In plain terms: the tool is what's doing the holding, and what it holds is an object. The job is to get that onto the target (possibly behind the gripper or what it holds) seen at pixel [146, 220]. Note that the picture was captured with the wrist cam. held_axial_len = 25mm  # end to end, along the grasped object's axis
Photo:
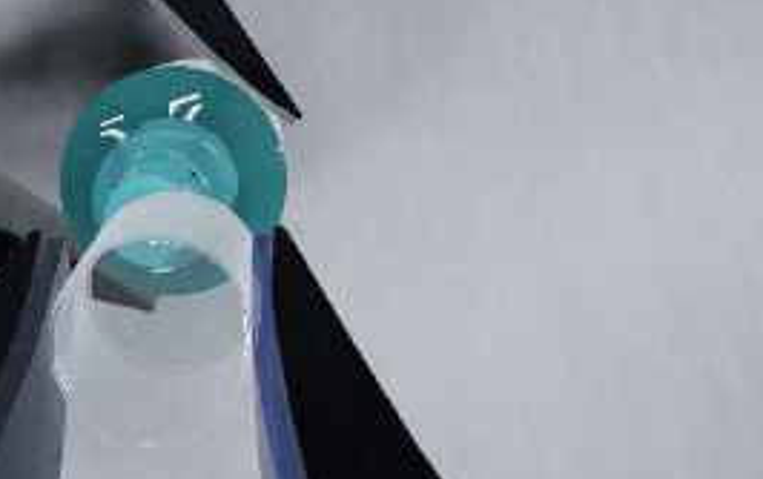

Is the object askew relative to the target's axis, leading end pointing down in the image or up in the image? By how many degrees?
0.8° down
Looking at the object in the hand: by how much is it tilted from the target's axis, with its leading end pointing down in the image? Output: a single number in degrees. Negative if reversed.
0.8
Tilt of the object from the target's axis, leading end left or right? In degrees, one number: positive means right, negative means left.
-0.6
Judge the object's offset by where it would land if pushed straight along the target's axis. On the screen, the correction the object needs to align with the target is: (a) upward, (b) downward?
(b) downward
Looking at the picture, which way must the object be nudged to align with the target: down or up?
Down
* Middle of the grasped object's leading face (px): (174, 281)
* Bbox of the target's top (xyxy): [101, 174, 191, 266]
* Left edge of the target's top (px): (101, 220)
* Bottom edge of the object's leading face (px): (174, 373)
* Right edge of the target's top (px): (192, 220)
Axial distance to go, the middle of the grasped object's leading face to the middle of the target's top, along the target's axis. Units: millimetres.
Can't tell exactly when looking along the axis: about 34 to 53 mm. A look from the side would settle it.
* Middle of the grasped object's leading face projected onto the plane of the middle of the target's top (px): (204, 208)
